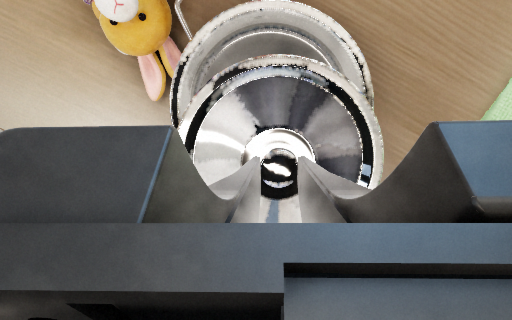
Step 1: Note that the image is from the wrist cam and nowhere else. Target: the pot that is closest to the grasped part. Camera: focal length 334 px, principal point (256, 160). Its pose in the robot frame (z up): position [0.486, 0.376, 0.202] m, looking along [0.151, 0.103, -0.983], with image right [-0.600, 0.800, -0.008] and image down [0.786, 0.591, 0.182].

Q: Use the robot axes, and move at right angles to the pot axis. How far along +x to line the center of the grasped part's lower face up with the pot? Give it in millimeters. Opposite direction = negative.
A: -18.5
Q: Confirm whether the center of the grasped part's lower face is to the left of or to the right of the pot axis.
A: Right
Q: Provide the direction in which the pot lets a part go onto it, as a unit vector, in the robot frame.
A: [0.00, 0.00, -1.00]
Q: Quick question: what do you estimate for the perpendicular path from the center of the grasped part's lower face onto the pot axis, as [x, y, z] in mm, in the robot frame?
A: [-18.5, -17.5, 0.0]
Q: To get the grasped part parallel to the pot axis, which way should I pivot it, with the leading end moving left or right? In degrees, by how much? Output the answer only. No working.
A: 0°
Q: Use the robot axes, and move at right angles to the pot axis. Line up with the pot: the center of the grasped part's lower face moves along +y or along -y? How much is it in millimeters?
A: -y, 17.5 mm
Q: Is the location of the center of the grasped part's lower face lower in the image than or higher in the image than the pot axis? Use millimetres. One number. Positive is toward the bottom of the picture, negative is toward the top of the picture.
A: 25.3
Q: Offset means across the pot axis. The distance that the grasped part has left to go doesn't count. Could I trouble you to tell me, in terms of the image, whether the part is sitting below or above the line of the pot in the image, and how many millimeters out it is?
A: Below, 25.3 mm
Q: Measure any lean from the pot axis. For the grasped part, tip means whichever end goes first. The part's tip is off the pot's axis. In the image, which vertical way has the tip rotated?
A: Up
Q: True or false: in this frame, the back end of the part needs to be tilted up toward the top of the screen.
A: True
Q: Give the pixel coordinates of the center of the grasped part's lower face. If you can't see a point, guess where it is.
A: (277, 162)
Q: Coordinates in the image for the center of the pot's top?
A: (271, 108)
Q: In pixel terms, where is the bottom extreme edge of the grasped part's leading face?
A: (276, 243)
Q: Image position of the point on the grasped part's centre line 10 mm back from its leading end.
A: (278, 168)
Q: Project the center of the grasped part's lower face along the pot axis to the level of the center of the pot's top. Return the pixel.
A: (276, 159)
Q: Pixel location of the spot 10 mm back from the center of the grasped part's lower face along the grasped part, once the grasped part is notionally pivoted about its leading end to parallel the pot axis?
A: (279, 166)
